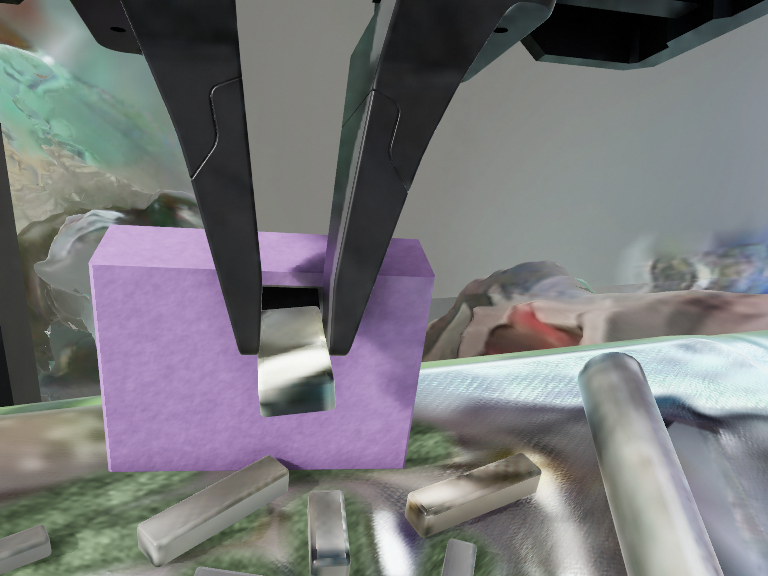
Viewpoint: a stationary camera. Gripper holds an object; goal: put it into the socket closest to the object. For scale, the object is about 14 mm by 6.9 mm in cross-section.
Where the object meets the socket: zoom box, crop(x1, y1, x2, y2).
crop(130, 170, 390, 430)
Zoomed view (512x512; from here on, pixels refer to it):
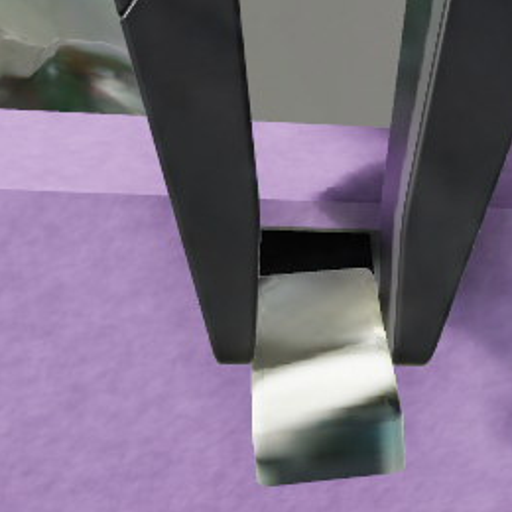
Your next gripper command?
Tilt the object's back end 4.5° away from the camera, pivoting on its leading end. Turn it 6.3° clockwise, as seen from its back end. Move the object 1 mm away from the camera. Then push it straight in.
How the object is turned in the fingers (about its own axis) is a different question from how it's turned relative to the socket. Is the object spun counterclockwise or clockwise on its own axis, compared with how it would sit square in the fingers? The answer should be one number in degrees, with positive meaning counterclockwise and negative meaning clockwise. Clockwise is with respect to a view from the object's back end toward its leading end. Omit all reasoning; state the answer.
+7.0
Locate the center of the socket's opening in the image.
[310, 268]
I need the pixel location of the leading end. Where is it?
[313, 295]
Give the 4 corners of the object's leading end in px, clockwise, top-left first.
[249, 273], [372, 263], [375, 316], [255, 327]
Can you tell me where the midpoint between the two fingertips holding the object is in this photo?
[332, 359]
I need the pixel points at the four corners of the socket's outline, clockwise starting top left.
[239, 228], [383, 233], [377, 305], [237, 302]
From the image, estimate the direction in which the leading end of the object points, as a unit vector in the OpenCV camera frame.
[-0.17, -0.39, 0.91]
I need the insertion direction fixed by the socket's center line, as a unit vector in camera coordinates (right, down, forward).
[-0.14, -0.46, 0.88]
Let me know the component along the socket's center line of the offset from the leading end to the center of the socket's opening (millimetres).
9 mm
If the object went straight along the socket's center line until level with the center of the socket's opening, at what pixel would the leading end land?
[312, 257]
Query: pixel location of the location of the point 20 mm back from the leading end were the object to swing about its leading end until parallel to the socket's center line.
[316, 393]
